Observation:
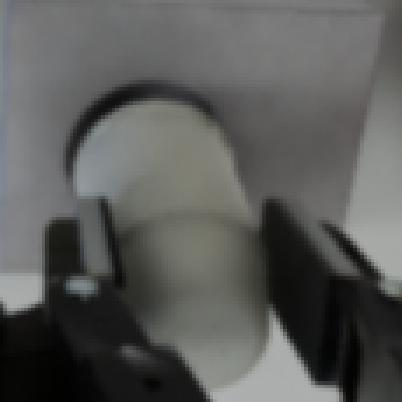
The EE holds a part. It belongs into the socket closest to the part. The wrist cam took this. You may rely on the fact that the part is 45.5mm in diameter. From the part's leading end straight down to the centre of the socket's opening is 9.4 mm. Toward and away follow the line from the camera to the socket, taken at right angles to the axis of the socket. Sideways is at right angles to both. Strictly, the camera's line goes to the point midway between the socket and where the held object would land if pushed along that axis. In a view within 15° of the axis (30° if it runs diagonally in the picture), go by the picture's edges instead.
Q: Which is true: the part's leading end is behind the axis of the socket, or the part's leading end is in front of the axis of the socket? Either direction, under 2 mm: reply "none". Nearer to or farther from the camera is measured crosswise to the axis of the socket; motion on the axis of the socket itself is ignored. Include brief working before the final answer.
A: Leading end at [153, 172], socket at [147, 160]
Gap along the axis ≈ 9.4 mm
Pushed straight in, it lands at [146, 159]
Its miss has a component of 1.2 px toward the viewer
Scale that way ≈ 3.04 px/mm
Offset = 1.2 / 3.04 = 0.4 mm
Answer: none
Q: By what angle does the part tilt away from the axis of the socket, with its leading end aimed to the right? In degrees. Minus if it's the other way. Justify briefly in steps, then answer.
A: Leading end at [153, 172]
50 mm back along its center line: [186, 278]
If it were straight, that would be at [199, 267]
The difference has a component of 16.1 px to the left
At about 4.53 px/mm, that's 16.1 / 4.53 = 3.6 mm
Its back end leans asin(3.6 / 50) = 4° that way, so its leading end points to the right
Answer: 4
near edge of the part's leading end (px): [120, 106]
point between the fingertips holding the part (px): [181, 236]
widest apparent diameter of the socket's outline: 167 px
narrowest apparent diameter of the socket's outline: 150 px
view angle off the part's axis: 29 degrees
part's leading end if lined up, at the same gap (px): [154, 173]
